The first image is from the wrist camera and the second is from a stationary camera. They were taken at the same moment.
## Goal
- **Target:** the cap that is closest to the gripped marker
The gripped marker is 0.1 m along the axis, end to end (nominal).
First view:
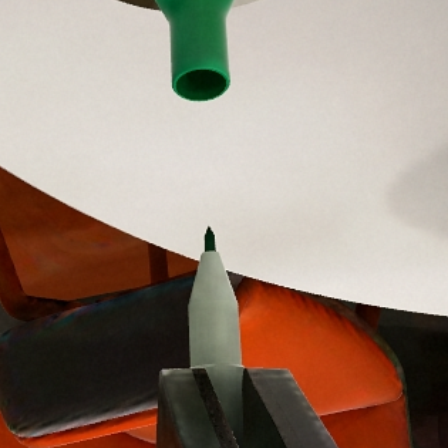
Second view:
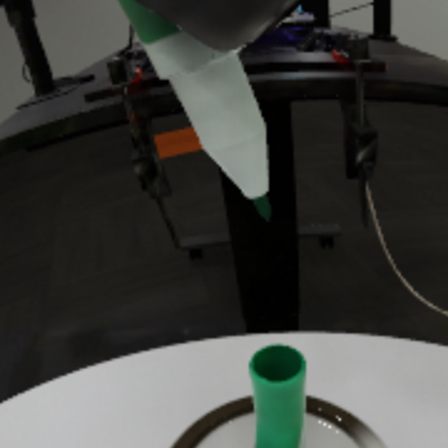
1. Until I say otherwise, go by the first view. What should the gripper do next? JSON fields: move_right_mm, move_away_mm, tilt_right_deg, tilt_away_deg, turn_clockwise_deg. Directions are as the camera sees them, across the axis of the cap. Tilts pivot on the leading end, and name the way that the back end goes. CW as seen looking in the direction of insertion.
{"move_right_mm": -0.1, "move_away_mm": 0.1, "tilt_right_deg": 0, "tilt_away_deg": -14, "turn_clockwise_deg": 0}
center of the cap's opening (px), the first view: (201, 85)
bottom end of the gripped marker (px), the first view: (208, 224)
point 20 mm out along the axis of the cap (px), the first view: (205, 176)
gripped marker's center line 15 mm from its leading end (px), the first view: (213, 310)
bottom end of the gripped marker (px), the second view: (269, 222)
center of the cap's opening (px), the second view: (277, 362)
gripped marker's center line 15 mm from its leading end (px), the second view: (231, 129)
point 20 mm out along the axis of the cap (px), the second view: (272, 276)
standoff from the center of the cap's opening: 29.7 mm
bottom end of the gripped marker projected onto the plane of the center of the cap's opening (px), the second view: (278, 363)
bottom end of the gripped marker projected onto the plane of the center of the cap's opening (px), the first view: (201, 84)
